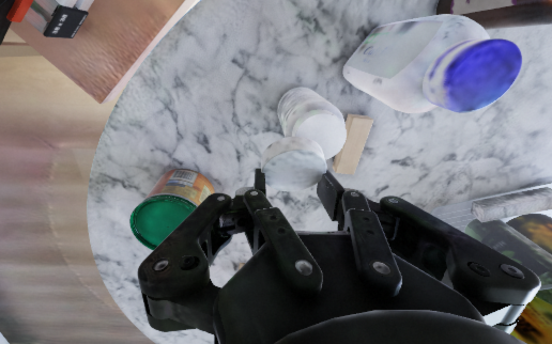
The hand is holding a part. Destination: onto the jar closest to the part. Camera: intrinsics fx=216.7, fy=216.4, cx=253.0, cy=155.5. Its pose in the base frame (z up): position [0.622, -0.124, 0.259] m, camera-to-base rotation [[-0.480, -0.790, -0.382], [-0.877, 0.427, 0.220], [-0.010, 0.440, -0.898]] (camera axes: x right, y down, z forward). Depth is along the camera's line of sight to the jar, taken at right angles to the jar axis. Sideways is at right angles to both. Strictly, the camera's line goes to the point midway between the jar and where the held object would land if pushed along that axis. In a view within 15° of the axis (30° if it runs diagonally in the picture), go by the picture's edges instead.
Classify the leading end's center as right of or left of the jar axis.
Left
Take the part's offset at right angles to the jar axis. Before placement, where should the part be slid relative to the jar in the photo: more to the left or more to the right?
It should be slid more to the right.
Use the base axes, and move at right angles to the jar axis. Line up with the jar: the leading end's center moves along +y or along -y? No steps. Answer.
-y
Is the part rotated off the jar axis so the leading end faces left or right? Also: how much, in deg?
Right, 9 degrees
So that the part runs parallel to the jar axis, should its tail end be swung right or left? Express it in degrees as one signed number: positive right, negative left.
9
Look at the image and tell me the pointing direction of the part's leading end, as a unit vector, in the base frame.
[0.28, -0.14, -0.95]
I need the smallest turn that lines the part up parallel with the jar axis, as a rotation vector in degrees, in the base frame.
[8, 16, 0]
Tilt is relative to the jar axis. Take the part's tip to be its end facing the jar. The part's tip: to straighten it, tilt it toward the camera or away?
Away, by 16°.
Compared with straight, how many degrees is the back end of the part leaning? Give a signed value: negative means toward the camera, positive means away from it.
+16°
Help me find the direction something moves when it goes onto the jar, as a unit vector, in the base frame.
[0.00, 0.00, -1.00]
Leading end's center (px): (291, 159)
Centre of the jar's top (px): (320, 138)
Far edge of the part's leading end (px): (303, 176)
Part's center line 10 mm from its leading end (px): (293, 169)
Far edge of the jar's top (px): (329, 158)
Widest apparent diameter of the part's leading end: 62 px
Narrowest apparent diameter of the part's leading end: 42 px
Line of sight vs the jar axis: 27 degrees
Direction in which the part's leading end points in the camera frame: [0.00, -0.70, 0.72]
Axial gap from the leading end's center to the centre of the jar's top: 14 mm
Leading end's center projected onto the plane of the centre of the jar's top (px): (289, 151)
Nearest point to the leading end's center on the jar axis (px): (325, 145)
